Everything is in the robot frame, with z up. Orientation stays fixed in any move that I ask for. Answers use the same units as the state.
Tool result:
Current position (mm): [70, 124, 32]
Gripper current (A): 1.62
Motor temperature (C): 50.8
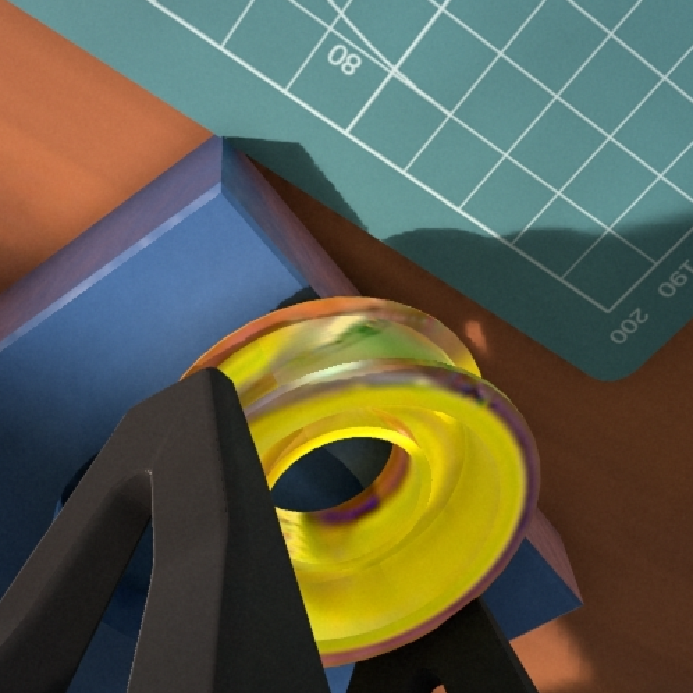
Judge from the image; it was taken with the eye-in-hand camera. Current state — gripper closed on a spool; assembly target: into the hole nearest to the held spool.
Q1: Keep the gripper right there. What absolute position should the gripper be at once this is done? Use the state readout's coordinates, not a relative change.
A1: [70, 124, 32]

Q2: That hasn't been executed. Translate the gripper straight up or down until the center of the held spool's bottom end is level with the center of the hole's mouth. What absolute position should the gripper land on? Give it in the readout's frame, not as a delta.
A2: [70, 124, 24]

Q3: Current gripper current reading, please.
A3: 1.62 A
